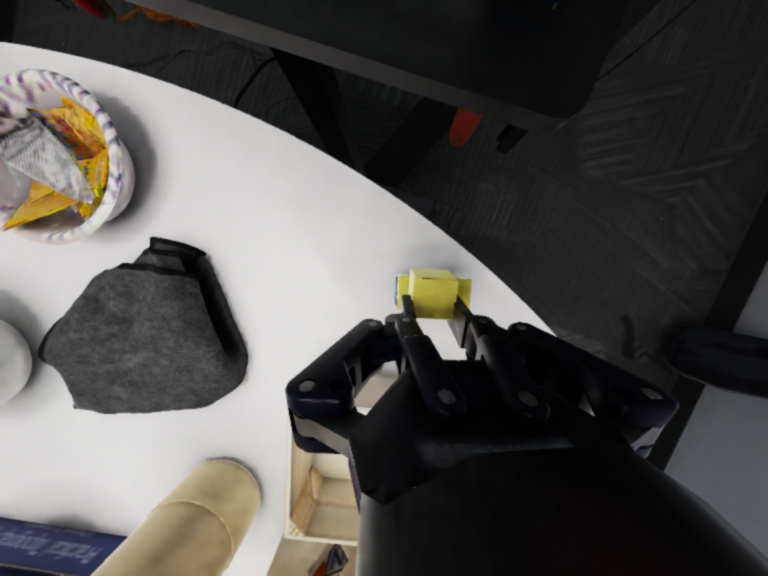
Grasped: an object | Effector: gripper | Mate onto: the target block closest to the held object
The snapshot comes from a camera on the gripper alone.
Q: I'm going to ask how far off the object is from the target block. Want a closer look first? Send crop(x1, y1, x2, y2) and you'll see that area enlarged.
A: crop(360, 230, 520, 390)
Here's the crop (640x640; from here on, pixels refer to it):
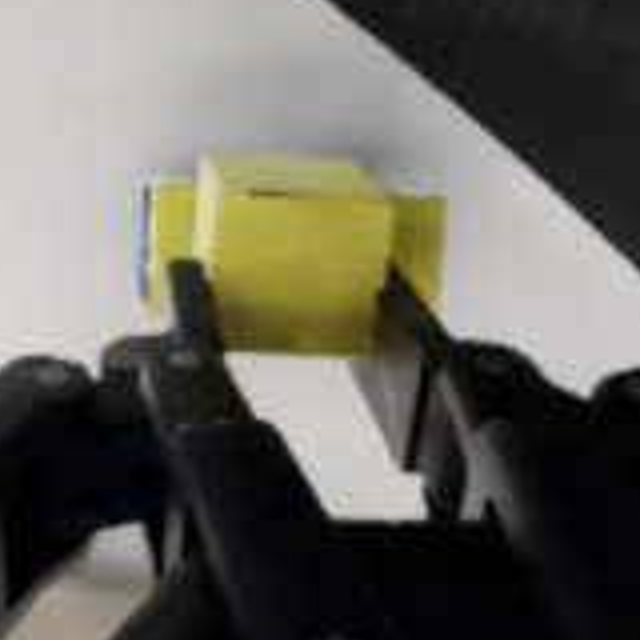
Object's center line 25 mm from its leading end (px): x=294, y=274
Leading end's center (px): x=271, y=228
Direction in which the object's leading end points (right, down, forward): [0.03, -0.32, 0.95]
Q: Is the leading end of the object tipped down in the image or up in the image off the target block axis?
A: Up
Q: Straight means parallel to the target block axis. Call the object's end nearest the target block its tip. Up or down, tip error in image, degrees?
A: Up 13°
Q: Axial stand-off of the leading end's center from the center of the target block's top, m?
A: Can't tell exactly when looking along the axis: roughly 0.0010 to 0.0210 m. A look from the side would help.
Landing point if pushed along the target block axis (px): x=267, y=225
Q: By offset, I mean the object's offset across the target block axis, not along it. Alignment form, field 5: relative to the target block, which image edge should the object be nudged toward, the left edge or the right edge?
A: Right edge
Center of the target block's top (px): x=296, y=258
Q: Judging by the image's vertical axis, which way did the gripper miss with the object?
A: Up
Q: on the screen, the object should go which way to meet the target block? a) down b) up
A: a
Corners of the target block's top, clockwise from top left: x=154, y=180, x=449, y=196, x=437, y=336, x=146, y=319
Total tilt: 13°
